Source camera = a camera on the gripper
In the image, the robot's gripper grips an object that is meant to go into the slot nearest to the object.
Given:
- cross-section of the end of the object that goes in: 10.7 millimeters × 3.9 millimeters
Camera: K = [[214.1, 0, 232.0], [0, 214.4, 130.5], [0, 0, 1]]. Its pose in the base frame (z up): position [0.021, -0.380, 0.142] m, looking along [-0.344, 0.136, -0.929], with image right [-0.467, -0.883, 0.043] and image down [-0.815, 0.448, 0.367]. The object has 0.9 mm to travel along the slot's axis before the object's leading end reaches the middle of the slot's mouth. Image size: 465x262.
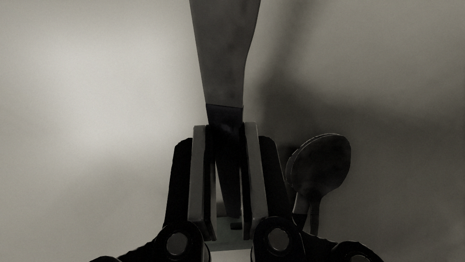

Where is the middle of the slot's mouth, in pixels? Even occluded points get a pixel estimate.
[238, 226]
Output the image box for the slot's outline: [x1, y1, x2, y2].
[230, 222, 246, 229]
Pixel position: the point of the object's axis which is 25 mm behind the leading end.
[232, 203]
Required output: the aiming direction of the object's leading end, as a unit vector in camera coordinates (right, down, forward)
[0.03, 0.64, 0.76]
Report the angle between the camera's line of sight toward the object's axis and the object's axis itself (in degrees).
19
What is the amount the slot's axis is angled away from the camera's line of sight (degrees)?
16
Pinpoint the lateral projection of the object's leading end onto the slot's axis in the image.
[238, 225]
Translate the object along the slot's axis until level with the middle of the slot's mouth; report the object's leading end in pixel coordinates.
[233, 216]
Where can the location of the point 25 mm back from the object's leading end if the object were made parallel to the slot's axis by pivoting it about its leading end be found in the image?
[232, 203]
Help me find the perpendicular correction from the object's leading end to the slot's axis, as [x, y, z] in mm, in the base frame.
[-4.3, -1.3, 6.2]
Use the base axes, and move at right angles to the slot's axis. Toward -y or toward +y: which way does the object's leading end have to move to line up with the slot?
-y
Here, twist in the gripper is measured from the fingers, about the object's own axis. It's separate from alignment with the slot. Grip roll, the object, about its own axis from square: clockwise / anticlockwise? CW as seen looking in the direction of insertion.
clockwise
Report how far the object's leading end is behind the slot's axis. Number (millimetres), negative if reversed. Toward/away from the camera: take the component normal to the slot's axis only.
6.9
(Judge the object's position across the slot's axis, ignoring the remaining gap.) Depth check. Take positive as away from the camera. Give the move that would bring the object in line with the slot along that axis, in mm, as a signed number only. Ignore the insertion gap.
-6.9
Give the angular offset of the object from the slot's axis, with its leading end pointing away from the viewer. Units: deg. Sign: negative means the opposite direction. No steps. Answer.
0
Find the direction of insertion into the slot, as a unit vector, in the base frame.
[-0.80, 0.37, -0.48]
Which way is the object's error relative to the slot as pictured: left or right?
Left
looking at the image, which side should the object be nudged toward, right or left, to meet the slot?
right
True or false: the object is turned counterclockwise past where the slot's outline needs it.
False
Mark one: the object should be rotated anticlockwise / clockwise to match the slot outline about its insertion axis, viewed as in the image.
anticlockwise
